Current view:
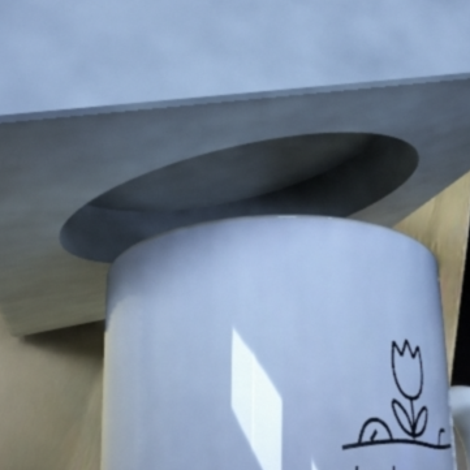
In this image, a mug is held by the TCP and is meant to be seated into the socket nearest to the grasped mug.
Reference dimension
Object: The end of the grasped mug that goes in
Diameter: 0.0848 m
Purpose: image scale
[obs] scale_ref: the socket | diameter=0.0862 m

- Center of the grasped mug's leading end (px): x=274, y=279
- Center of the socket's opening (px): x=246, y=209
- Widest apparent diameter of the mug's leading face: 329 px
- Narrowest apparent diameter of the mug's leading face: 112 px
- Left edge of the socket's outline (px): x=68, y=252
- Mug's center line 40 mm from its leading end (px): x=279, y=443
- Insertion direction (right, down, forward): [-0.25, -0.91, 0.32]
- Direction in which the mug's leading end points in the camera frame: [-0.05, -0.87, 0.49]
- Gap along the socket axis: 14.9 mm
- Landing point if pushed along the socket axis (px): x=261, y=226
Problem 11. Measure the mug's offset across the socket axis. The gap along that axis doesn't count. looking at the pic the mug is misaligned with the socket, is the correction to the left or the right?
to the left
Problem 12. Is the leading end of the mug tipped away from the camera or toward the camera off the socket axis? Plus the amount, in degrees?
Away, 10.1 degrees
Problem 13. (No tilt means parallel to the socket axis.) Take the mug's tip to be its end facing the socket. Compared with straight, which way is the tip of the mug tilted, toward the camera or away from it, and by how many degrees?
Away from the camera, 10.1°
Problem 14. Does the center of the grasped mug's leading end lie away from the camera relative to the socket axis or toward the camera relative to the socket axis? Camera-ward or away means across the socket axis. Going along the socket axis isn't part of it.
Away
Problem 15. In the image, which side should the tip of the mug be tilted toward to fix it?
Left
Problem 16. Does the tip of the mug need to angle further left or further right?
Further left
